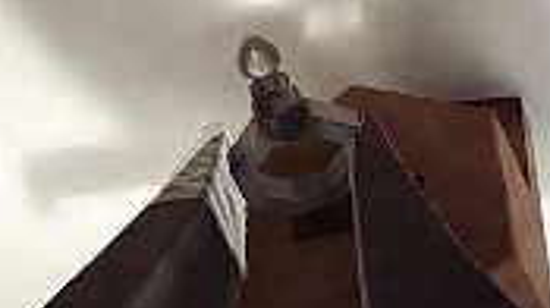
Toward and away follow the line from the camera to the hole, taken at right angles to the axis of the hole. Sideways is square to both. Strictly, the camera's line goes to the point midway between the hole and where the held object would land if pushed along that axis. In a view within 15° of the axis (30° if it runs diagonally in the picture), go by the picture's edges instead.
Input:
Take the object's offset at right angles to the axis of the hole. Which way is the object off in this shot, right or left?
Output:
It's off to the left.

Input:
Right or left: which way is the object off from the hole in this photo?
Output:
It's off to the left.

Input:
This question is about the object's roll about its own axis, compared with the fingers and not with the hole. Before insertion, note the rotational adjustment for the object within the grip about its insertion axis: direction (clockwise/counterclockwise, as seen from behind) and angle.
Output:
Clockwise, 13°

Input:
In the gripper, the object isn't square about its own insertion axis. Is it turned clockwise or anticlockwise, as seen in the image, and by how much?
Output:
anticlockwise, 13°

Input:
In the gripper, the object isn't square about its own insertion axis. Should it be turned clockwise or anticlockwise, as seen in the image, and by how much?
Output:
clockwise, 13°

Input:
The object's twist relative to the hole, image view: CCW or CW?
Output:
CCW

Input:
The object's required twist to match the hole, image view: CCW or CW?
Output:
CW

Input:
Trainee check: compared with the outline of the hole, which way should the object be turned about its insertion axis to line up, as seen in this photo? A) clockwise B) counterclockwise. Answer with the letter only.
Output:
A

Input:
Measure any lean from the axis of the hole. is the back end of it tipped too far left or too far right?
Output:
right

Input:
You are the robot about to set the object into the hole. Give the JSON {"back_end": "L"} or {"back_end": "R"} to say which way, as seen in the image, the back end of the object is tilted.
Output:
{"back_end": "R"}
